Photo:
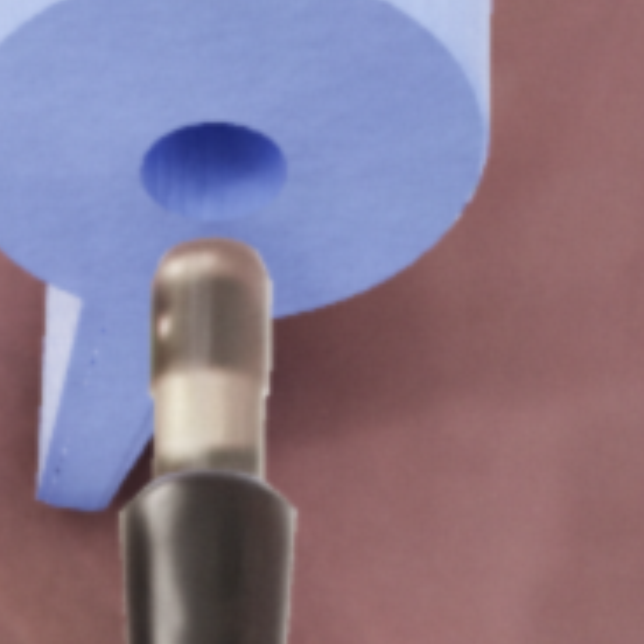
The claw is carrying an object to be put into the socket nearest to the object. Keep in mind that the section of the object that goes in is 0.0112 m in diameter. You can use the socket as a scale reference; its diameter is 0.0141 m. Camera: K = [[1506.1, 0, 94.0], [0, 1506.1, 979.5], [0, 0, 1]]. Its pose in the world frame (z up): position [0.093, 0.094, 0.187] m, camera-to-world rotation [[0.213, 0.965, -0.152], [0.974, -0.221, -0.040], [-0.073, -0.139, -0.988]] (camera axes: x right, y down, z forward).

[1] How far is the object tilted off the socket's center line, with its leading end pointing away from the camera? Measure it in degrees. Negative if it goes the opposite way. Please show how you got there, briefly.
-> Leading end at (211, 260)
30 mm back along its center line: (204, 584)
If it were straight, that would be at (200, 569)
The difference has a component of 19.1 px further from the camera
At about 4.42 px/mm, that's 19.1 / 4.42 = 4.3 mm
Its rear end leans asin(4.3 / 30) = 8° that way, so its leading end points nearer to the camera
=> -8
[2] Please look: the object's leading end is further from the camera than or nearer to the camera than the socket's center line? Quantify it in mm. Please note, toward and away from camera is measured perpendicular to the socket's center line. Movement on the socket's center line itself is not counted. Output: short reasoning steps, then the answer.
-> Leading end at (211, 260), socket at (213, 173)
Gap along the axis ≈ 11.7 mm
Pushed straight in, it lands at (215, 145)
Its miss has a component of 28.1 px nearer to the camera
Scale that way ≈ 7.13 px/mm
Offset = 28.1 / 7.13 = 3.9 mm
=> 3.9 mm nearer
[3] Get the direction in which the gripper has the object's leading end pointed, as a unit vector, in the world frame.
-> [-0.96, 0.24, 0.14]
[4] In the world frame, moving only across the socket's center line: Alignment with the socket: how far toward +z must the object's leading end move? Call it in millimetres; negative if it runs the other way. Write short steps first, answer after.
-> Move to the right ≈ -0.1 mm, along [0.26, 0.97, -0.02]
Move further from the camera ≈ 3.9 mm, along [0.00, -0.02, -1.00]
z: -0.1 × -0.02 + 3.9 × -1.0 = -3.9 mm
=> -3.9
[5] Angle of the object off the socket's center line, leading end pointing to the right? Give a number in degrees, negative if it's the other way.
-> -1
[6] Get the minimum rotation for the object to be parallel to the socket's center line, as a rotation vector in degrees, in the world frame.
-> [-2, -8, -1]
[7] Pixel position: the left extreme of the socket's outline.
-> (139, 173)
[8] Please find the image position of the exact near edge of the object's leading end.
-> (212, 233)
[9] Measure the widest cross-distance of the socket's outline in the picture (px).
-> 148
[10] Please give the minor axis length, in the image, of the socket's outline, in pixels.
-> 98
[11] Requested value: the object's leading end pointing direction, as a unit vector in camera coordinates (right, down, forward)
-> [0.02, -1.00, -0.01]
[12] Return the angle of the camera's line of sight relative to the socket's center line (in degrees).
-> 54
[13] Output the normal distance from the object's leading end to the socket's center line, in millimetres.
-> 3.9
